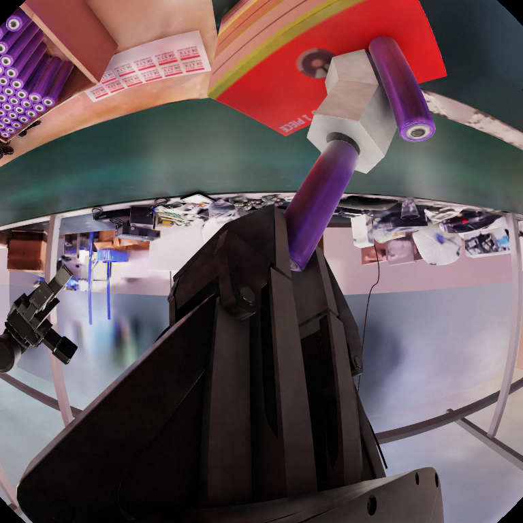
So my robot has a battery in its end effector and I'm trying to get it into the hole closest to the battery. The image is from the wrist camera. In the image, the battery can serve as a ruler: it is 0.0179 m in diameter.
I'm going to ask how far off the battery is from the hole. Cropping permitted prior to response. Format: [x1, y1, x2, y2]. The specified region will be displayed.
[260, 110, 420, 270]
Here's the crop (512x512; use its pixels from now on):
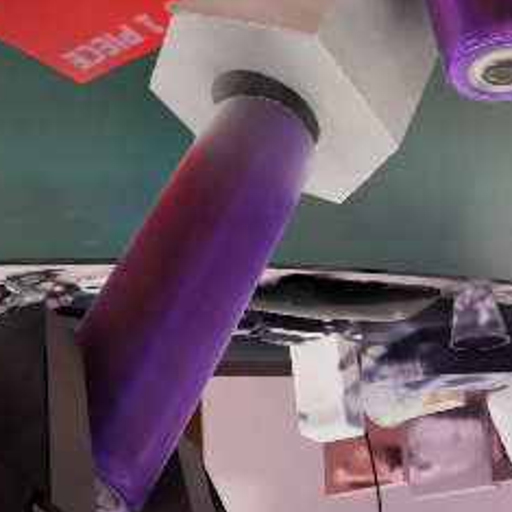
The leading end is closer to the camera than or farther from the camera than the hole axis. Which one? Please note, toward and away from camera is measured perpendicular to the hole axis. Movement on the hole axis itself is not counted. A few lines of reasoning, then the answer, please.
Leading end at (263, 137), hole at (264, 113)
Gap along the axis ≈ 5.7 mm
Pushed straight in, it lands at (277, 113)
Its miss has a component of 6.3 px closer to the camera
Scale that way ≈ 3.46 px/mm
Offset = 6.3 / 3.46 = 1.8 mm
So: closer
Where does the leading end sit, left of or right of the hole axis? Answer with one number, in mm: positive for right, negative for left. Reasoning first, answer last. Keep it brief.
Leading end at (263, 137), hole at (264, 113)
Gap along the axis ≈ 5.7 mm
Pushed straight in, it lands at (277, 113)
Its miss has a component of 11.1 px right
Scale that way ≈ 6.26 px/mm
Offset = 11.1 / 6.26 = 1.8 mm
So: +1.8
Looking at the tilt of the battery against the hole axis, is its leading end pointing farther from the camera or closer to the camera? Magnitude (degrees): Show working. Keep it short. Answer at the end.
If it were straight, the battery would be seen about 56° from end-on
It's seen about 44° from end-on
Its tail end leans 56 - 44 = 12° closer to the camera, so its leading end points farther from the camera
So: farther, 12 degrees
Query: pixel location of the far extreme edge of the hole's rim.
(249, 140)
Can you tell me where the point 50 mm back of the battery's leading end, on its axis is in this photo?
(125, 385)
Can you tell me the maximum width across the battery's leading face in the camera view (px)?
115 px
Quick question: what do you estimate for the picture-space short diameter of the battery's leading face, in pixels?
78 px
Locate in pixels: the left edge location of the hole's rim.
(212, 83)
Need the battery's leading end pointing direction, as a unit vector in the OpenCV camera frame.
[0.50, -0.83, 0.24]
